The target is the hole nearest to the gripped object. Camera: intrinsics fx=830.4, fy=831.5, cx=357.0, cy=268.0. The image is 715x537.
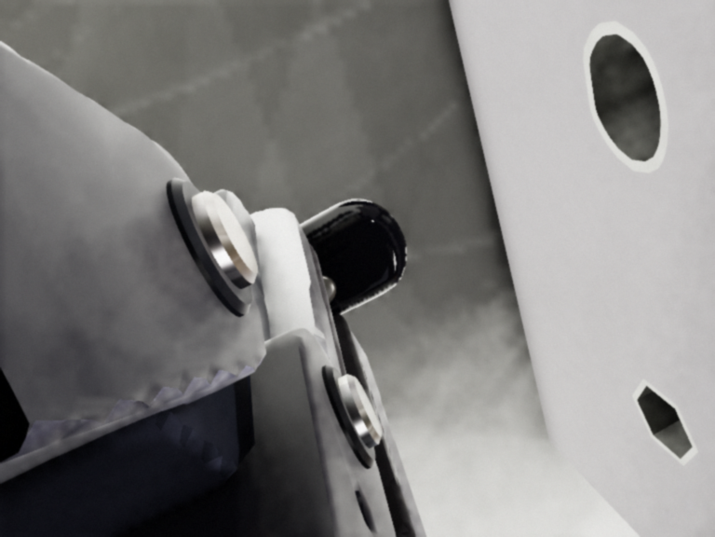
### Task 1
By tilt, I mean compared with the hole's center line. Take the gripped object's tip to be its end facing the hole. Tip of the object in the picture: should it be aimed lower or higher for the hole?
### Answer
lower

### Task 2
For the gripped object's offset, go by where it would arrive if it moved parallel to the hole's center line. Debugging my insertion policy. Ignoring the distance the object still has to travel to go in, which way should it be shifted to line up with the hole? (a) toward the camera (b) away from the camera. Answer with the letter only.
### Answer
b

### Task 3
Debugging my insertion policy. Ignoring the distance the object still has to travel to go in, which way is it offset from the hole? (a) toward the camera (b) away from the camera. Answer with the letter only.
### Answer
a

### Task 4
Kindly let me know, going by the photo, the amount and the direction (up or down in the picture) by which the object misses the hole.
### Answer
Down, 2 mm

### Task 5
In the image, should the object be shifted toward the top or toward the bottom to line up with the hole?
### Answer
Toward the top

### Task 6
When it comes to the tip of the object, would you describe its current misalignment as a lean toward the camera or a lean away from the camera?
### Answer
Toward

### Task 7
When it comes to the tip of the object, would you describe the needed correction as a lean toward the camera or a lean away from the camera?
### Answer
Away
